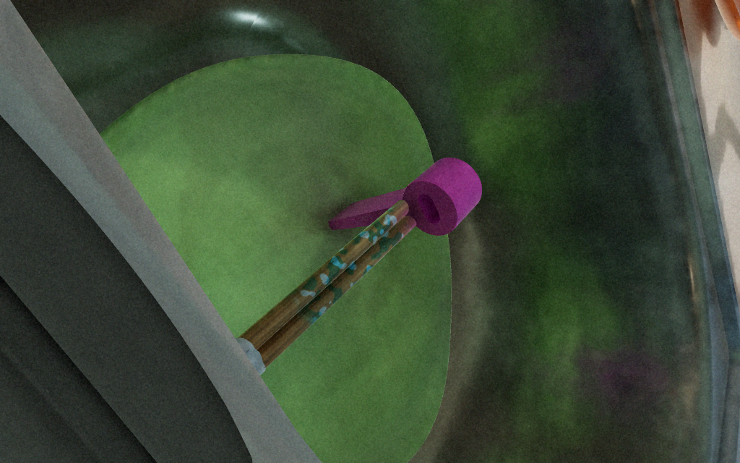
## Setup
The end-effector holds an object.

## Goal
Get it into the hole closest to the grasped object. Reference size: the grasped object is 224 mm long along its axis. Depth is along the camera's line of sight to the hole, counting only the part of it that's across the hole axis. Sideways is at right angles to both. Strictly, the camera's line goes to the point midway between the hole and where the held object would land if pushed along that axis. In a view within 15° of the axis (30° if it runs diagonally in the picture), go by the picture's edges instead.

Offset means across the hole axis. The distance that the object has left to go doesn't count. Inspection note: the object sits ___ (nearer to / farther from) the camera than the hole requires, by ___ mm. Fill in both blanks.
Farther from, 3.3 mm
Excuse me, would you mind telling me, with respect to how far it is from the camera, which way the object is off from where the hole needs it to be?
Too far from the camera
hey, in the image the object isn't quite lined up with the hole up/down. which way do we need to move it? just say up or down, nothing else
down
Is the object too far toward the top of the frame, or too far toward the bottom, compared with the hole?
Too far toward the top
